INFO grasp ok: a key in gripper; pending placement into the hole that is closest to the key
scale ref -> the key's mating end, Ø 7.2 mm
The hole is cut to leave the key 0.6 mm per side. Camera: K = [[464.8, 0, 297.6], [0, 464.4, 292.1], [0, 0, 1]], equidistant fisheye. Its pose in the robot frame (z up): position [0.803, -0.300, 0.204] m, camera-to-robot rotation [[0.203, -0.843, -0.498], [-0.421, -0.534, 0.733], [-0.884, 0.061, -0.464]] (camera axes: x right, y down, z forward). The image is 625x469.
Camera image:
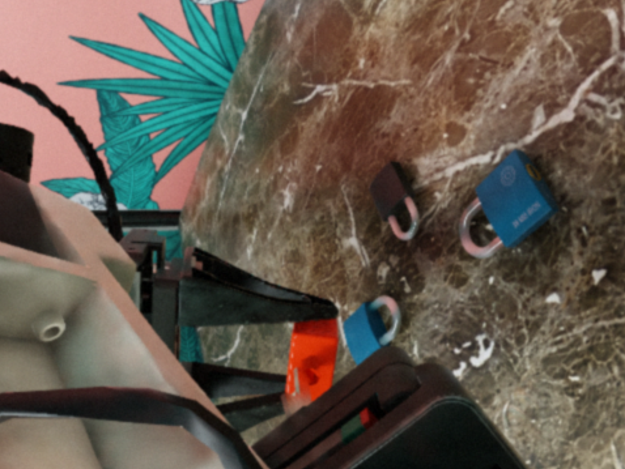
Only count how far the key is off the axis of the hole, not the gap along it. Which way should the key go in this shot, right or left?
It should go right.

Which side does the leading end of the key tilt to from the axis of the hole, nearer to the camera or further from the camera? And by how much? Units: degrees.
1° further

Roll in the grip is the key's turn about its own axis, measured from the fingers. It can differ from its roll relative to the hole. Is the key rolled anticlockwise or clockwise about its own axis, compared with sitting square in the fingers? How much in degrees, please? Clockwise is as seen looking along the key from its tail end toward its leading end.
1° clockwise

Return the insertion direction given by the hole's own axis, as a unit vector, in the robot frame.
[-0.25, 0.82, -0.51]

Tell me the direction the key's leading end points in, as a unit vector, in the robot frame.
[-0.28, 0.86, -0.43]

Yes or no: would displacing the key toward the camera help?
No

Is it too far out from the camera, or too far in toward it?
Too far in toward the camera, 3.5 mm.

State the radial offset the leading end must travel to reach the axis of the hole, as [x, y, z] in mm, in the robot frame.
[-2.7, -3.1, -3.8]

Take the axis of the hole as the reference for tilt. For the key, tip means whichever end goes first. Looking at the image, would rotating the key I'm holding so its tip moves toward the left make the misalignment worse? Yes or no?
Yes

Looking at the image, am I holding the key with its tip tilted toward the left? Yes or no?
Yes

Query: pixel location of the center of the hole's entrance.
(310, 376)

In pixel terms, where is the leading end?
(300, 371)

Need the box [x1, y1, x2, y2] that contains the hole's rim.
[300, 368, 319, 385]

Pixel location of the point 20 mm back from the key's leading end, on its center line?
(302, 391)

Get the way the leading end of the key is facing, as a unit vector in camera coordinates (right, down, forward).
[-0.04, -0.25, 0.97]

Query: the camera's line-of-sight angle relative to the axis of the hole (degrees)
26

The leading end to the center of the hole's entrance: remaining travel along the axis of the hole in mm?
2.3 mm

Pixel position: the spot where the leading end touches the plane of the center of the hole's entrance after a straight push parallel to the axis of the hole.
(300, 368)

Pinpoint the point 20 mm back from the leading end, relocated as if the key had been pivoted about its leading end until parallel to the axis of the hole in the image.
(297, 392)

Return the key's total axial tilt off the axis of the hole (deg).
6
